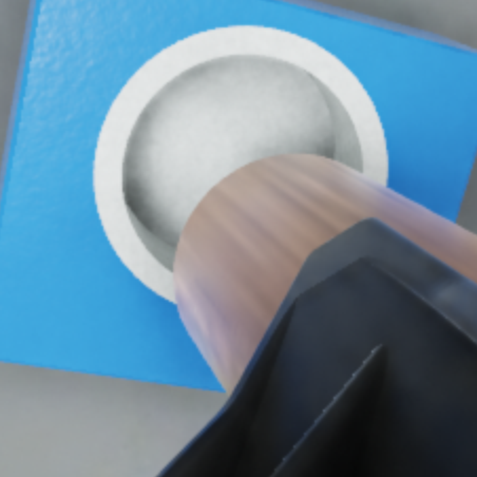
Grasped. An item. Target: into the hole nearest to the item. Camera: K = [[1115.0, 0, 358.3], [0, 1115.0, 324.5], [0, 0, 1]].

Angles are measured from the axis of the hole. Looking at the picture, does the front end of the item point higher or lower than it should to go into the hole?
lower
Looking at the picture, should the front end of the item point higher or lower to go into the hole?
higher
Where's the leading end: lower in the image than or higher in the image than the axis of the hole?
lower
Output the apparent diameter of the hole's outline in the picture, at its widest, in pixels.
244 px
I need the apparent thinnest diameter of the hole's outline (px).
234 px
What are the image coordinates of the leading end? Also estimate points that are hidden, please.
[290, 271]
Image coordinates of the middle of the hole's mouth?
[245, 178]
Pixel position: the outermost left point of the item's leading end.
[172, 284]
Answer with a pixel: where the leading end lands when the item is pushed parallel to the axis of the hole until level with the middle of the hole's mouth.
[281, 257]
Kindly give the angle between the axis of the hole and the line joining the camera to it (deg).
17.5°
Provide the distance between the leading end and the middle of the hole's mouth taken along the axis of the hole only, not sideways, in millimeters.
8.0 mm
